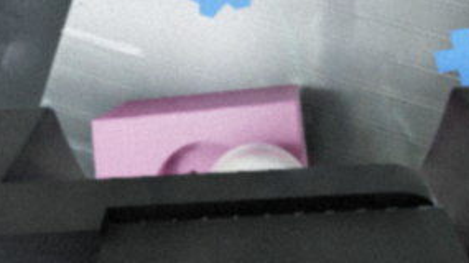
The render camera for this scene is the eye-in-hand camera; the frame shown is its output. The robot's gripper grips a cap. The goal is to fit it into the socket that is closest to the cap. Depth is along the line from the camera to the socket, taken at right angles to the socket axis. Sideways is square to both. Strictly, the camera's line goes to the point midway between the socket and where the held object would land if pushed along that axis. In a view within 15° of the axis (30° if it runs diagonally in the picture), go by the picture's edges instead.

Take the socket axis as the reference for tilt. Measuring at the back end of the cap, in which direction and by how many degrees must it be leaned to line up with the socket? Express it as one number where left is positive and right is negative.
+2.9°
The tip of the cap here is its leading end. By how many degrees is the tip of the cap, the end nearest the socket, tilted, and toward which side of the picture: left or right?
2.9° to the left
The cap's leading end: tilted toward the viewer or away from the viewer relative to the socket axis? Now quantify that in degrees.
Away, 11.8 degrees
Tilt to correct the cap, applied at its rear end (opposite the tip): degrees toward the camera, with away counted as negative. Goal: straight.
-11.8°
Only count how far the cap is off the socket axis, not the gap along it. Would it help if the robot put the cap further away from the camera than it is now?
Yes
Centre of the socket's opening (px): (208,200)
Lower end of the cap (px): (257,204)
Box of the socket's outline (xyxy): [151, 140, 266, 262]
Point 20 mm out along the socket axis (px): (195,227)
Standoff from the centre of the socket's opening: 4.8 mm
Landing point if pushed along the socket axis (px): (259,198)
